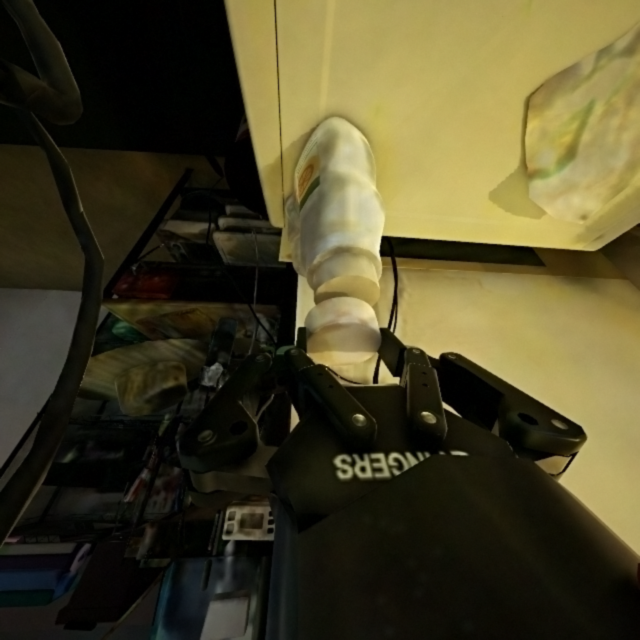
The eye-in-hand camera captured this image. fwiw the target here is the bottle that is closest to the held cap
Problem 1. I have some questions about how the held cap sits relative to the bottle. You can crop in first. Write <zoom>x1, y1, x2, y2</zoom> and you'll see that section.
<zoom>300, 260, 420, 380</zoom>
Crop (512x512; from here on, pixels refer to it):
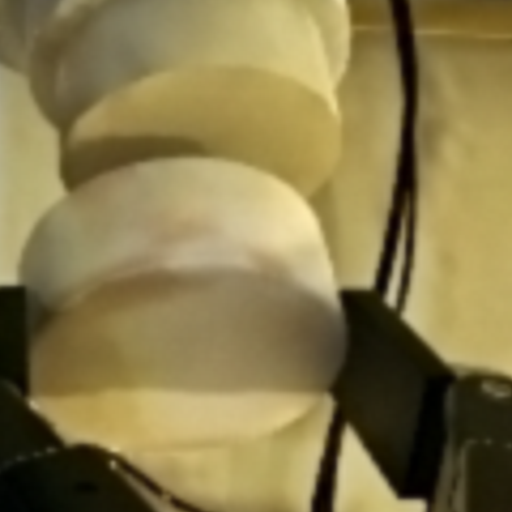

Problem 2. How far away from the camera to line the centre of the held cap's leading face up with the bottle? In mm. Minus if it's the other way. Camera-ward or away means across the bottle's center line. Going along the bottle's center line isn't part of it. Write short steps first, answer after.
Leading end at (169, 267), bottle at (199, 164)
Gap along the axis ≈ 13.7 mm
Pushed straight on, it lands at (163, 212)
Its miss has a component of 43.3 px away from the camera
Scale that way ≈ 2.81 px/mm
Offset = 43.3 / 2.81 = 15.4 mm
=> -15.4

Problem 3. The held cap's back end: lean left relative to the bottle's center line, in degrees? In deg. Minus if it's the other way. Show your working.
Leading end at (169, 267)
20 mm back along its center line: (180, 345)
If it were straight, that would be at (177, 356)
The difference has a component of 4.5 px right
At about 5.25 px/mm, that's 4.5 / 5.25 = 0.9 mm
Its back end leans asin(0.9 / 20) = 3° that way, so its leading end points left
=> -3

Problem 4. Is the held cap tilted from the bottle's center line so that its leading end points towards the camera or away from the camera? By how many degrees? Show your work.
If it were straight, the held cap would be seen about 60° from end-on
It's seen about 49° from end-on
Its back end leans 60 - 49 = 11° towards the camera, so its leading end points away from the camera
=> away, 11°
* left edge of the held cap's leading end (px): (22, 287)
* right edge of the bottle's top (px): (344, 146)
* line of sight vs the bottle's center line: 53°
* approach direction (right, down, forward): [-0.03, -0.85, 0.52]
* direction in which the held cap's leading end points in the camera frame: [-0.04, -0.73, 0.68]
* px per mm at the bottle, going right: 5.1
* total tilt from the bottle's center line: 11°
